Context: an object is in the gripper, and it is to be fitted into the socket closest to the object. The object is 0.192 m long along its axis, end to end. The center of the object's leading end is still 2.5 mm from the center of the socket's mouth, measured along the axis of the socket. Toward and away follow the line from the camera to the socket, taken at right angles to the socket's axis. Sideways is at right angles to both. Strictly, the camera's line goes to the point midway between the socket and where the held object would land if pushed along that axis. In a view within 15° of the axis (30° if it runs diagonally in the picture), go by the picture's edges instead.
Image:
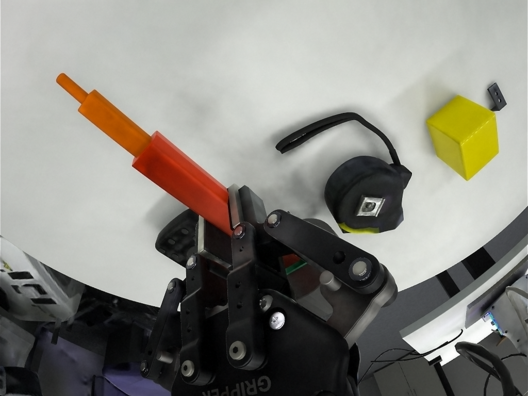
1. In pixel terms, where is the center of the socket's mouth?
[294, 257]
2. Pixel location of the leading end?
[289, 256]
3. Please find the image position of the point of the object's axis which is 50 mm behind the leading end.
[248, 227]
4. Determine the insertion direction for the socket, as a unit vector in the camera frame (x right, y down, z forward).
[0.60, 0.59, 0.54]
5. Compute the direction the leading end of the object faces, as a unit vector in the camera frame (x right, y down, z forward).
[0.60, 0.53, 0.60]
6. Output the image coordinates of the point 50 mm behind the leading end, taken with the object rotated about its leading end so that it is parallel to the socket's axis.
[248, 222]
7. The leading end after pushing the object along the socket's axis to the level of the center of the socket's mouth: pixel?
[290, 258]
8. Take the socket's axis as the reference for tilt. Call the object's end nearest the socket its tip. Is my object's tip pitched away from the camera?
Yes.
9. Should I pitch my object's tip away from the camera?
No.
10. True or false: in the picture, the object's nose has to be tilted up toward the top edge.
False
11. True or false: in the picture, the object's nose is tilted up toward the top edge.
True
